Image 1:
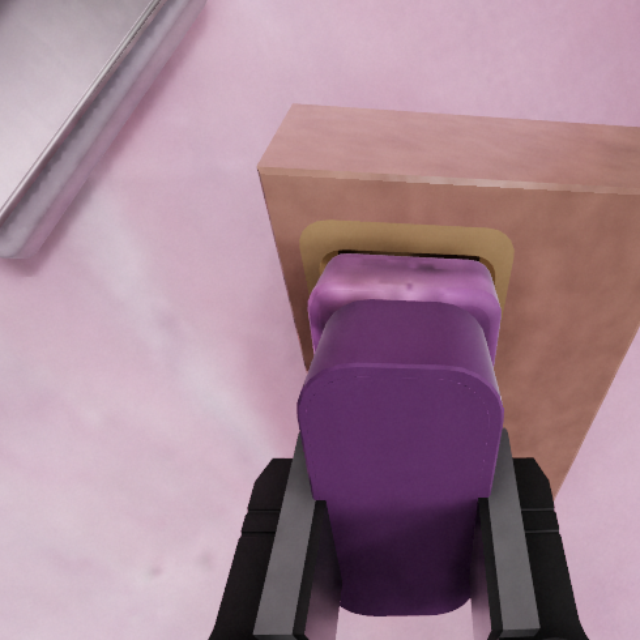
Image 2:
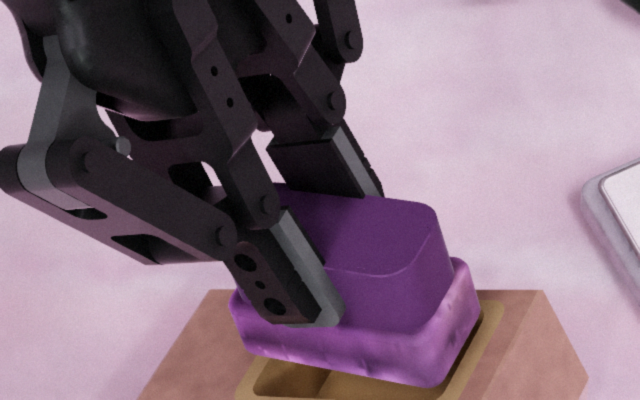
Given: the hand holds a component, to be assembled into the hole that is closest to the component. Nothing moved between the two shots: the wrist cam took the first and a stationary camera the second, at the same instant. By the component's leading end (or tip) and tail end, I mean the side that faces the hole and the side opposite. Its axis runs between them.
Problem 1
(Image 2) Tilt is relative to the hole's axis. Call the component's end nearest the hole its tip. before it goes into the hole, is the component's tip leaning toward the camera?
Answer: no
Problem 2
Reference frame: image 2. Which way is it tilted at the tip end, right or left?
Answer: left
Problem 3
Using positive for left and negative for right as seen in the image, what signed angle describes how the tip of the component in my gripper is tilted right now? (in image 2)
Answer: 8°
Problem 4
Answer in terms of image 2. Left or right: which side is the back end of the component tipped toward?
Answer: Right
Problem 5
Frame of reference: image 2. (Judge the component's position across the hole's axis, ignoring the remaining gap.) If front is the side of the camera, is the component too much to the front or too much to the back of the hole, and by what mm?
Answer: Too much to the front, 2.6 mm.
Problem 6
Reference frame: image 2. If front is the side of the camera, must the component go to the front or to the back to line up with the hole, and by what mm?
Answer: To the back, 2.6 mm.
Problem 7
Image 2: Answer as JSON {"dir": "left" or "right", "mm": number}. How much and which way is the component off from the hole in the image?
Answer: {"dir": "right", "mm": 2.2}
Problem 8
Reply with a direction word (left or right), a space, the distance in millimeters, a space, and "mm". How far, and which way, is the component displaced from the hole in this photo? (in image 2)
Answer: right 2.2 mm
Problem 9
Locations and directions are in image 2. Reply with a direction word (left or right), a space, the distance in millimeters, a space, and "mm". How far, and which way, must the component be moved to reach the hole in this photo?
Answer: left 2.2 mm
